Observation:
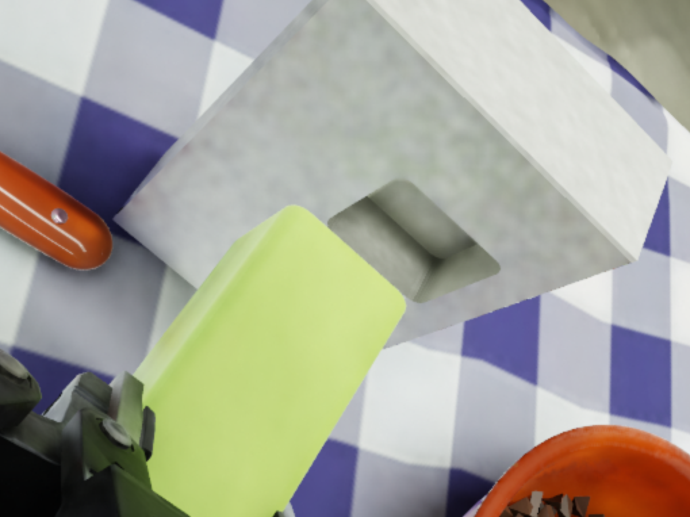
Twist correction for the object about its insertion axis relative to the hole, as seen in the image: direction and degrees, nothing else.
clockwise 2°

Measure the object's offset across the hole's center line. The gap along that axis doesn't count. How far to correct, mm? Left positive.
-15 mm

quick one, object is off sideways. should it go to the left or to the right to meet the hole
to the right

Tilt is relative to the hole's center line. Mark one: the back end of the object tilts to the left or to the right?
left

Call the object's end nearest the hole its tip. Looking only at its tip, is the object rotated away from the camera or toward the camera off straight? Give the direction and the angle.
Toward the camera, 5°

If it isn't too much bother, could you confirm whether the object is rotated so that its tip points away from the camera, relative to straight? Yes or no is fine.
No

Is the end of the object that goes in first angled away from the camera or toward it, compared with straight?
toward

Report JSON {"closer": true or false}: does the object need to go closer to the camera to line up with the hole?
{"closer": false}
